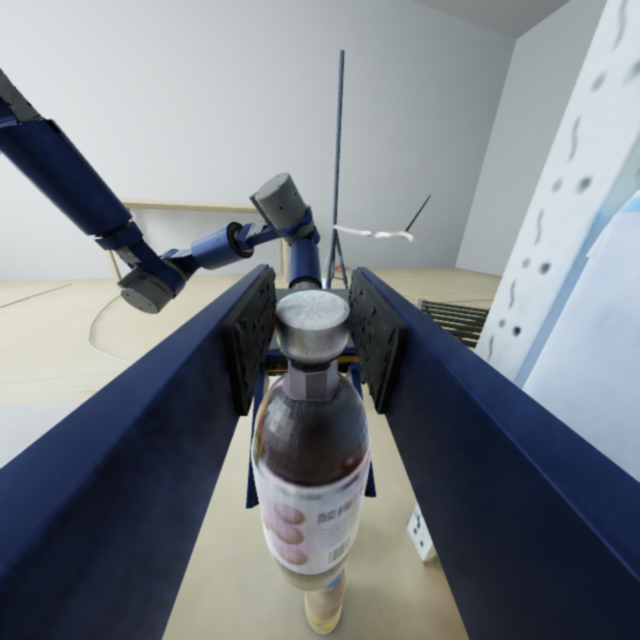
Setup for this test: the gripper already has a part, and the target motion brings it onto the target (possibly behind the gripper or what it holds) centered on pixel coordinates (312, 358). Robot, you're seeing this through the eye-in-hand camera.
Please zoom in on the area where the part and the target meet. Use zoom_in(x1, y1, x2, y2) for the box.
zoom_in(240, 280, 400, 440)
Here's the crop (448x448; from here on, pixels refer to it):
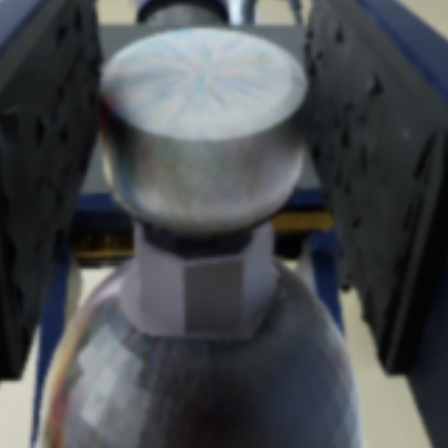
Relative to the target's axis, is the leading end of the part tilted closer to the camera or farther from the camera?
farther
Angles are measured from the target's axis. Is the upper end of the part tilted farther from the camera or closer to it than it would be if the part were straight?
closer
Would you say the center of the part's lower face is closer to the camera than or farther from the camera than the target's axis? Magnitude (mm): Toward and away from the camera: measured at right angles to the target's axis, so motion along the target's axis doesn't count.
closer, 5.9 mm
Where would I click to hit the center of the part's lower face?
(203, 166)
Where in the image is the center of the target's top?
(201, 220)
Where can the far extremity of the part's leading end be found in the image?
(203, 110)
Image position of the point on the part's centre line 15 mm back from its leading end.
(203, 91)
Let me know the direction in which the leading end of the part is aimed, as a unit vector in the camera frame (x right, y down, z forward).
[-0.02, 0.81, 0.58]
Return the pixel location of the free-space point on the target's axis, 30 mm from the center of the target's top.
(202, 67)
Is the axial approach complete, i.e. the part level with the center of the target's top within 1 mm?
no
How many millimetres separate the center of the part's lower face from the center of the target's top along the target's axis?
14.7 mm
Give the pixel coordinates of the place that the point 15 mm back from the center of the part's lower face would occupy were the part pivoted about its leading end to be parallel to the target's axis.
(203, 81)
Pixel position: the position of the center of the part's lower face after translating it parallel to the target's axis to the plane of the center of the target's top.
(202, 239)
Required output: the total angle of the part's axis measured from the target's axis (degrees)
12°
